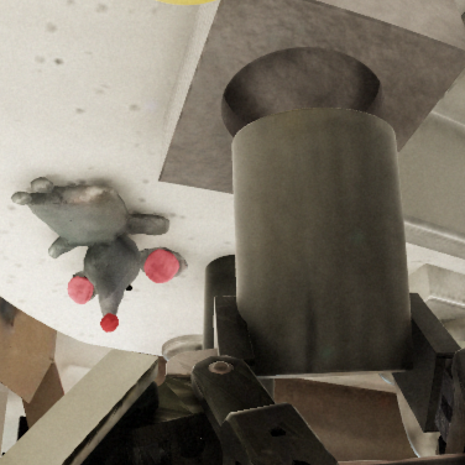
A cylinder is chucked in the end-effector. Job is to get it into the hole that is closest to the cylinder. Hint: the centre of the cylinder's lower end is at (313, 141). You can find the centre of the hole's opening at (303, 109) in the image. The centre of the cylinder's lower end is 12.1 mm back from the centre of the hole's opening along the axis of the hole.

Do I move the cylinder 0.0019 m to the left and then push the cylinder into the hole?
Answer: No. Swing the cylinder's tail end 20° nearer to the camera, pivoting on its leading end. Then make that move, and push it straight in.
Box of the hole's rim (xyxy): [220, 47, 385, 161]
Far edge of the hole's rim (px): (309, 162)
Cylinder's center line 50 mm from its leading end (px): (325, 328)
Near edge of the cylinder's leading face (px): (310, 106)
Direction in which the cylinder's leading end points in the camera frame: [-0.04, -0.99, 0.10]
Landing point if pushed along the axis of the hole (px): (310, 109)
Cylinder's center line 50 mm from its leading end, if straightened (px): (328, 308)
